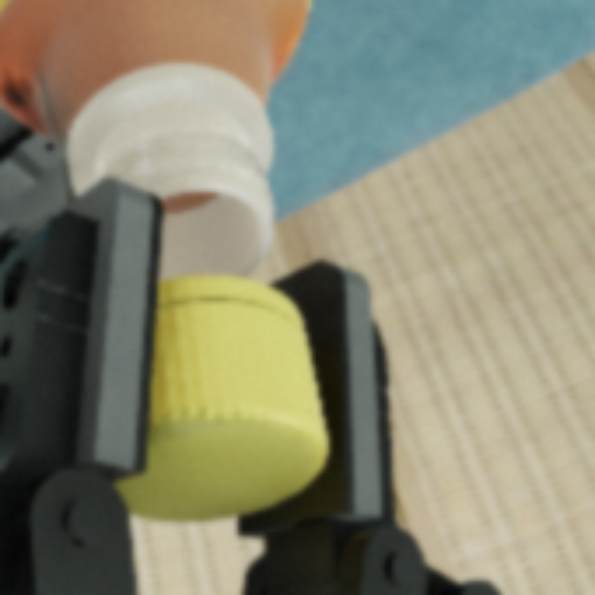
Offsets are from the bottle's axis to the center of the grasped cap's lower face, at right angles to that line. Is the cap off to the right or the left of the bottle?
It's off to the left.
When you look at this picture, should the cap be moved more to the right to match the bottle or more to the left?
right
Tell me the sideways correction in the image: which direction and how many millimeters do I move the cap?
Right, 3.0 mm
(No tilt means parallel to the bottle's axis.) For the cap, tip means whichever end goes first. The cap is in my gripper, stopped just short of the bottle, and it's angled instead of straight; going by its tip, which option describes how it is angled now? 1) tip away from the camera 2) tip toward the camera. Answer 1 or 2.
2
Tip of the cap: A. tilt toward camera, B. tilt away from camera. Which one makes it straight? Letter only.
B
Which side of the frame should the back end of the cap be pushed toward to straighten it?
Right
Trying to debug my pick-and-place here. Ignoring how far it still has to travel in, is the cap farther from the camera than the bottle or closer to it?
Farther
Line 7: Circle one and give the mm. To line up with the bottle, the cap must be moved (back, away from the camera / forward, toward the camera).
Forward, toward the camera, 1.2 mm
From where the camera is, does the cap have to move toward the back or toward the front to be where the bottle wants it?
front
